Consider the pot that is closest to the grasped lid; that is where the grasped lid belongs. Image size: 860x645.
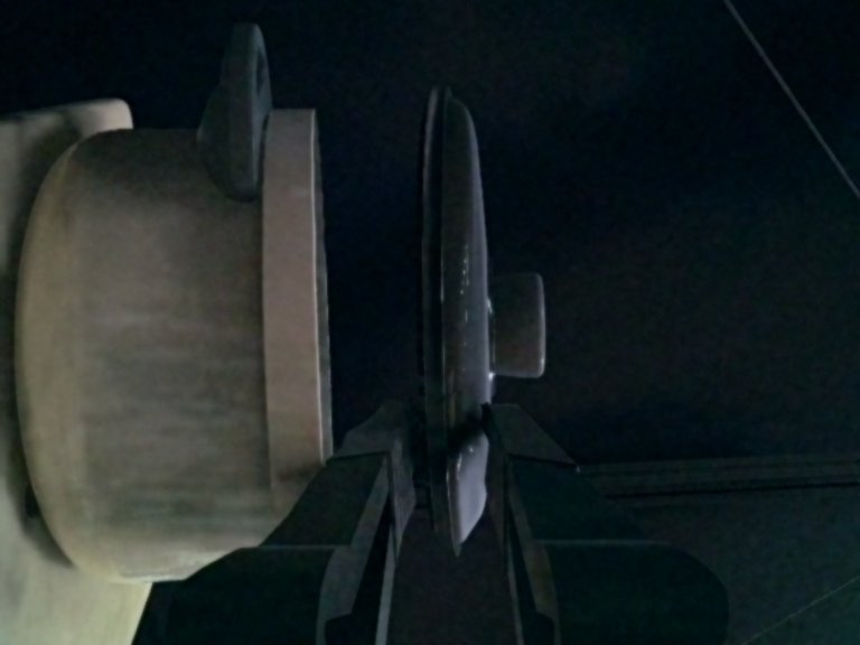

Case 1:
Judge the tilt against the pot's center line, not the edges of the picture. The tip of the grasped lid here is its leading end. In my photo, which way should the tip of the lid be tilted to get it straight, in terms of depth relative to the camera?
Toward the camera

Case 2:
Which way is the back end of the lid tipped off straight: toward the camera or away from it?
The back end is tipped toward the camera.

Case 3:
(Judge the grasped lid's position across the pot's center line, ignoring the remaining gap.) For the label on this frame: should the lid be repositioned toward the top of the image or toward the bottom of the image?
Bottom
